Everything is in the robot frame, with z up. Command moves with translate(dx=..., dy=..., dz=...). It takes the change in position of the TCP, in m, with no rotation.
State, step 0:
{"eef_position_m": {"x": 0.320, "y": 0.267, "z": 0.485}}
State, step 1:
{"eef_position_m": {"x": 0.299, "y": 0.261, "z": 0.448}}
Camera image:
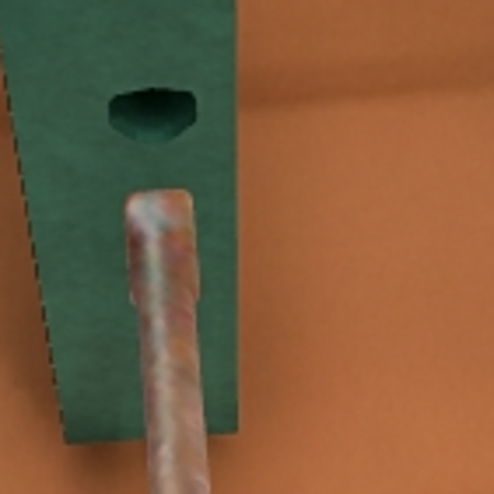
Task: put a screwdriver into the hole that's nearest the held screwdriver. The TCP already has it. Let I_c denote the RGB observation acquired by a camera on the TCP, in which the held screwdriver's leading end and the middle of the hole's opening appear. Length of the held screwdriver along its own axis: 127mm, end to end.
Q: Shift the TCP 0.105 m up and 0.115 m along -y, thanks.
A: translate(dx=0.000, dy=-0.115, dz=0.105)
